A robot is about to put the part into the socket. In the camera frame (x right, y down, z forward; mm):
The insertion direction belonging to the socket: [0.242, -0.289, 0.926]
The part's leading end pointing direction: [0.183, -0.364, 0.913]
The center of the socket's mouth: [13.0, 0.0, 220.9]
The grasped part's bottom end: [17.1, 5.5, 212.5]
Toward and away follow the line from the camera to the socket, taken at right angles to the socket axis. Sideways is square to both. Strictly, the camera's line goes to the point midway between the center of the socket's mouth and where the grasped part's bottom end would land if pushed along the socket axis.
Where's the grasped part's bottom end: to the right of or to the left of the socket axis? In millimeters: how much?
Right, 7 mm

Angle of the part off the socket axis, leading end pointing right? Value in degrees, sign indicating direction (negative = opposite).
-5

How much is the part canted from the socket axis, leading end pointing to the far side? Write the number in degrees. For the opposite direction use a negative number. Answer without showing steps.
-2
